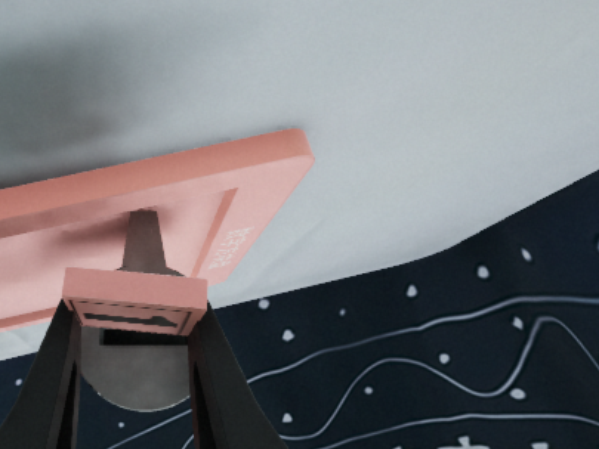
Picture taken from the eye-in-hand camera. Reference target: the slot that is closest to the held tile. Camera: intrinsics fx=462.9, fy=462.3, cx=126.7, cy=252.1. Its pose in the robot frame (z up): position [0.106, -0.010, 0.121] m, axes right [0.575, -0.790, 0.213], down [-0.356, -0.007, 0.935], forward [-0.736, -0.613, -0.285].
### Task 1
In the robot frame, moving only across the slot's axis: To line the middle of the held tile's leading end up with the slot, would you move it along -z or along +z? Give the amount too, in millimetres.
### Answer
0.3 mm +z
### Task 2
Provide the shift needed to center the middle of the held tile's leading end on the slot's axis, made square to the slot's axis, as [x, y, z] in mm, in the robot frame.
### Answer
[1.8, -2.4, 0.3]
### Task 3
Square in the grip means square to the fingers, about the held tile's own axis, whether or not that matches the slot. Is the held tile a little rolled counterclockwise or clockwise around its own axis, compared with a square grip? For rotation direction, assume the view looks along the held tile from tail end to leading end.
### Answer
clockwise
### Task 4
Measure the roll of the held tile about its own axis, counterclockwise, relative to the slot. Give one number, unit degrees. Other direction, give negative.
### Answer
-5
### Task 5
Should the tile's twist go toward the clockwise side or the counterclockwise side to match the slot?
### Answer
counterclockwise
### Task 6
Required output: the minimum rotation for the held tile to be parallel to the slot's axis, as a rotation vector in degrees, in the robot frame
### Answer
[2, -3, 2]
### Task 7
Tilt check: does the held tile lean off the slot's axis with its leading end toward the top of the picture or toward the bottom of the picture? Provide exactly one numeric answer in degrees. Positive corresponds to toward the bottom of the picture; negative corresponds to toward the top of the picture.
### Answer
4
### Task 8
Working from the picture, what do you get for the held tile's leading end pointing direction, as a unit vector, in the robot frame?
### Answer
[-0.81, -0.59, 0.06]
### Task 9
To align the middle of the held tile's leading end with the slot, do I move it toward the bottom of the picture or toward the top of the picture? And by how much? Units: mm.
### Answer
0.3 mm up
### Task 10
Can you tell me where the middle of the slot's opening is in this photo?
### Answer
(144, 334)
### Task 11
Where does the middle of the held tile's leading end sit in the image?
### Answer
(134, 318)
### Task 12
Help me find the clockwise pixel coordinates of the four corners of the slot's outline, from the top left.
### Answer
(99, 322), (189, 322), (190, 345), (99, 345)
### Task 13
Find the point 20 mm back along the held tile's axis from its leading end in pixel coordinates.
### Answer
(134, 299)
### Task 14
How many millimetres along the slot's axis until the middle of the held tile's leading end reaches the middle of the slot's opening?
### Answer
Hard to tell when looking along the axis: probably 29 to 46 mm. A side view would settle it.
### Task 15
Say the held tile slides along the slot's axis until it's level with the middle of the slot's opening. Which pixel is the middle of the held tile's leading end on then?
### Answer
(136, 334)
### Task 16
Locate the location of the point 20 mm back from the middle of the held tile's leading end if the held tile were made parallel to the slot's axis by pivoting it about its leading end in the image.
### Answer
(133, 305)
